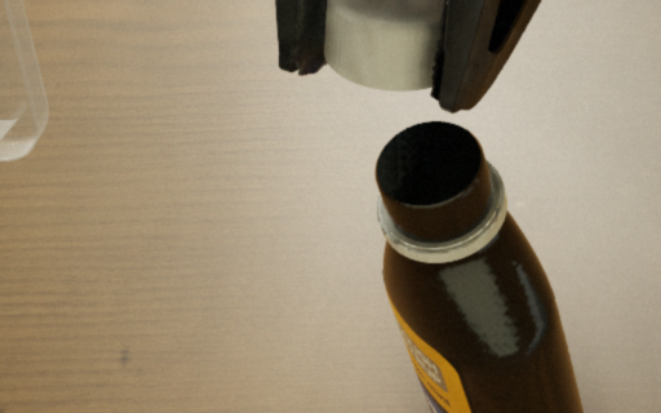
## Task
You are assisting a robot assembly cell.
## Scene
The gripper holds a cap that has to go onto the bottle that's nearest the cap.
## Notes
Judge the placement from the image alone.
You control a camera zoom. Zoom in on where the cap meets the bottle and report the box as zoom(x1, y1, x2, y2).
zoom(220, 0, 570, 350)
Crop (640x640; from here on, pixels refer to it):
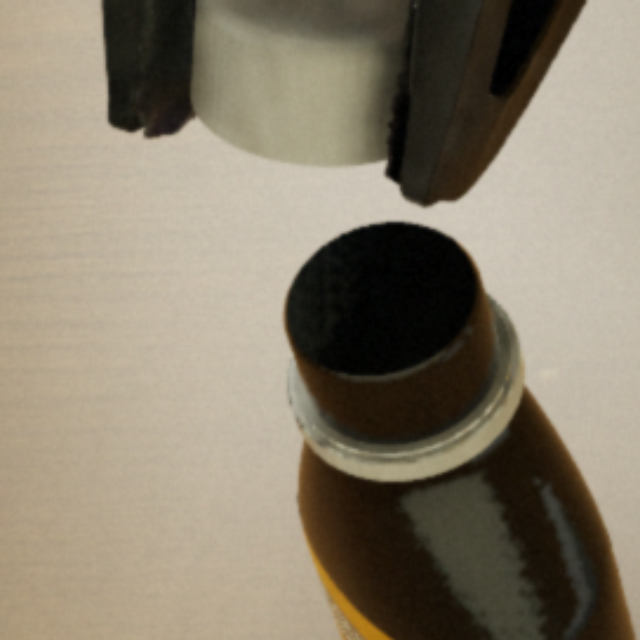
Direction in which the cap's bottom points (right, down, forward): [-0.03, 0.83, 0.55]
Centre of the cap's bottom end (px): [320, 101]
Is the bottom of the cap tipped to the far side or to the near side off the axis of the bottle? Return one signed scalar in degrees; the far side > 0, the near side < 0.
-16
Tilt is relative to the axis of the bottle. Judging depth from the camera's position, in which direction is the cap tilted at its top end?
Away from the camera's position
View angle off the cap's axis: 60 degrees
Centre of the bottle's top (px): [381, 298]
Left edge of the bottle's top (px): [283, 329]
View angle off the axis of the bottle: 39 degrees
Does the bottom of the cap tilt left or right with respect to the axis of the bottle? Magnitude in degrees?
Left, 18 degrees
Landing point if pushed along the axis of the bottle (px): [381, 296]
